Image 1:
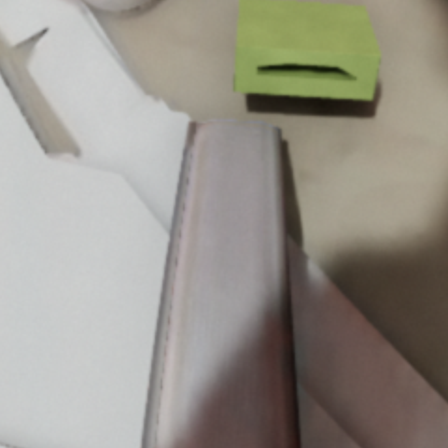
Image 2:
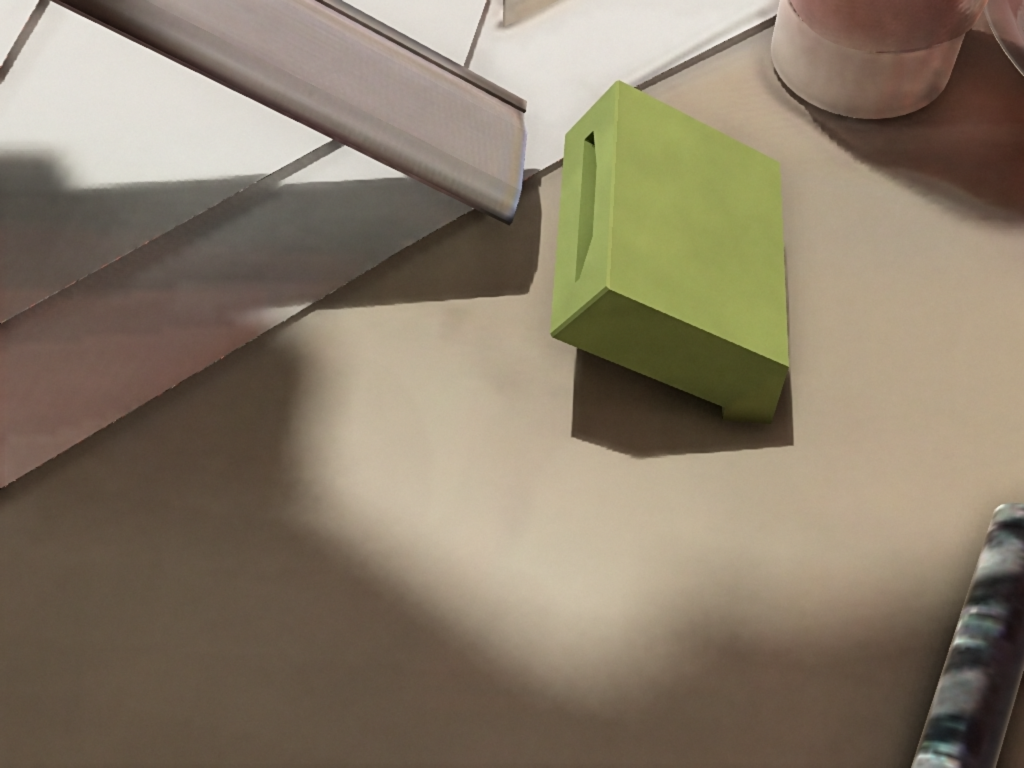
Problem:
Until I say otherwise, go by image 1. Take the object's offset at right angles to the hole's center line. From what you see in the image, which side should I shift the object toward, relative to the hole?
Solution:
The right
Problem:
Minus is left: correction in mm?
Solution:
24.3 mm
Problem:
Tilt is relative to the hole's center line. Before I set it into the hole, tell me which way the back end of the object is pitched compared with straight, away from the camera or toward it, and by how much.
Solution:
Toward the camera by 3.1°
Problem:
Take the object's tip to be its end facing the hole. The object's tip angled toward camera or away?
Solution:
away
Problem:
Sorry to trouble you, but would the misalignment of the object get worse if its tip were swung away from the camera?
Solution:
Yes
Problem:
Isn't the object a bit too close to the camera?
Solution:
No
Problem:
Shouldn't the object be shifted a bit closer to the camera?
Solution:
Yes
